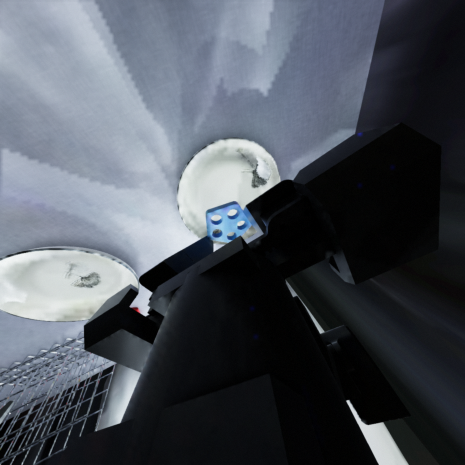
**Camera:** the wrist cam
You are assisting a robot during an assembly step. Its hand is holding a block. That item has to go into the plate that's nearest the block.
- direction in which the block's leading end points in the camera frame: [-0.18, -0.60, 0.78]
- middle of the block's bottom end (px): (226, 222)

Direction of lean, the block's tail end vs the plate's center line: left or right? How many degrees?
left, 8 deg

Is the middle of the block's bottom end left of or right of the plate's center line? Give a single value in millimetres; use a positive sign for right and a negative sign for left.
-34.4
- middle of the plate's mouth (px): (234, 202)
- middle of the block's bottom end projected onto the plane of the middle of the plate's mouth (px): (213, 200)
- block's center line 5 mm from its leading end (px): (227, 224)

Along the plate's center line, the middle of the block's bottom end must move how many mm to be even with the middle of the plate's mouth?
Can't tell exactly from this far: about 54 to 79 mm. A closer look would help.

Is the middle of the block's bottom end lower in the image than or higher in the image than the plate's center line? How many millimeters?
higher, 8.0 mm

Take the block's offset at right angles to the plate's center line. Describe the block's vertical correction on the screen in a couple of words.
Move it down
